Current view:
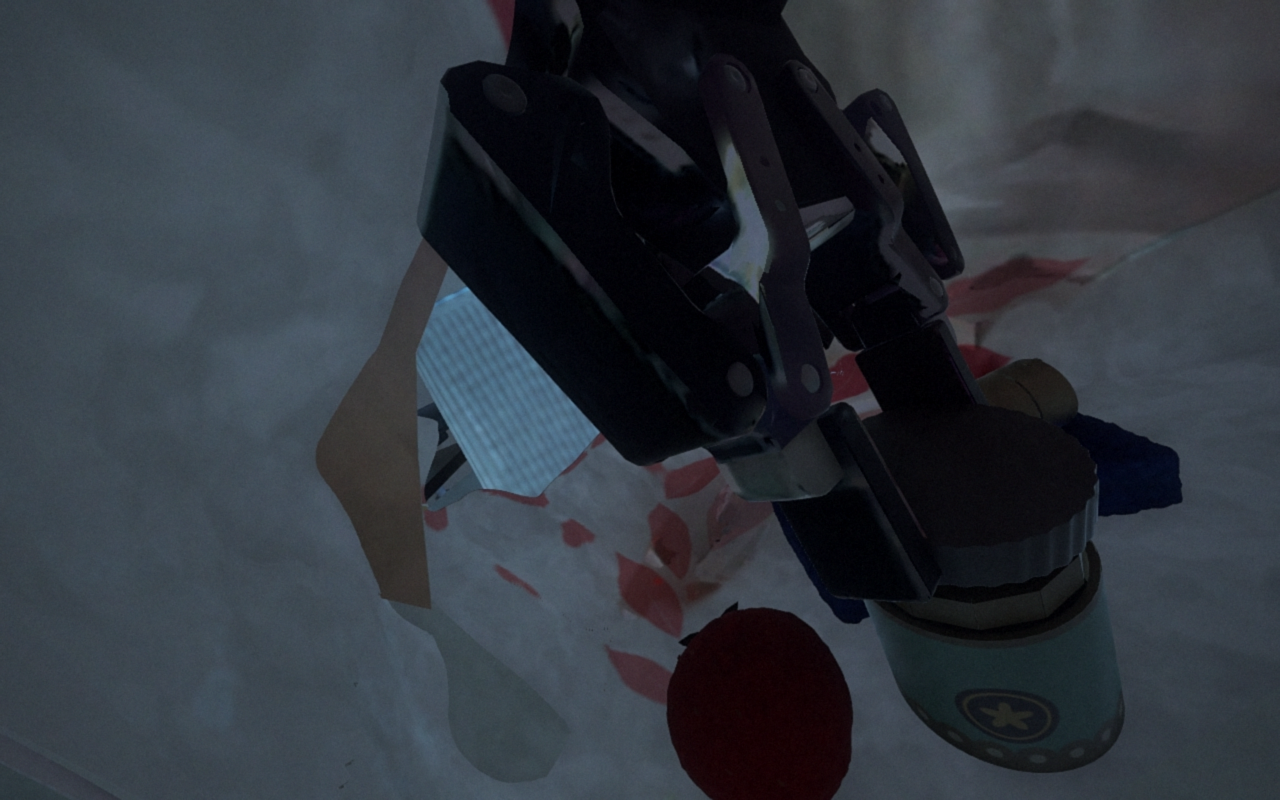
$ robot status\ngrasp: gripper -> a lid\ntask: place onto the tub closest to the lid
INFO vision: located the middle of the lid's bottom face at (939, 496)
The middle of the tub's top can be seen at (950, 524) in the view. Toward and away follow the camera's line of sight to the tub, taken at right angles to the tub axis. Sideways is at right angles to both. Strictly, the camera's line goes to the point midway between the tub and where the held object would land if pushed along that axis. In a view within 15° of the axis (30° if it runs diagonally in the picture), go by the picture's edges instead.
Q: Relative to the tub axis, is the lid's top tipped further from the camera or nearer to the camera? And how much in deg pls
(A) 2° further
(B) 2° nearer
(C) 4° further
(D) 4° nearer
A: B
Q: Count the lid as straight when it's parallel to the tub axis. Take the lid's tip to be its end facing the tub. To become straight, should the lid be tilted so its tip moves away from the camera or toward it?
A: It should be tilted so its tip moves toward the camera.
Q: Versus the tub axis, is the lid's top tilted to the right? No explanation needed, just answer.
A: Yes
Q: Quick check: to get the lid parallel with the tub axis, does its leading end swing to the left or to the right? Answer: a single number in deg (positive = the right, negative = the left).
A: +5
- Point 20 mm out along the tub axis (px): (929, 452)
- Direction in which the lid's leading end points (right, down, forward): [0.36, 0.85, 0.37]
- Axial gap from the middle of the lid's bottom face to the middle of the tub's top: 8 mm
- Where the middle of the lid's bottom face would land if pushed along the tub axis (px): (947, 523)
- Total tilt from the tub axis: 6°
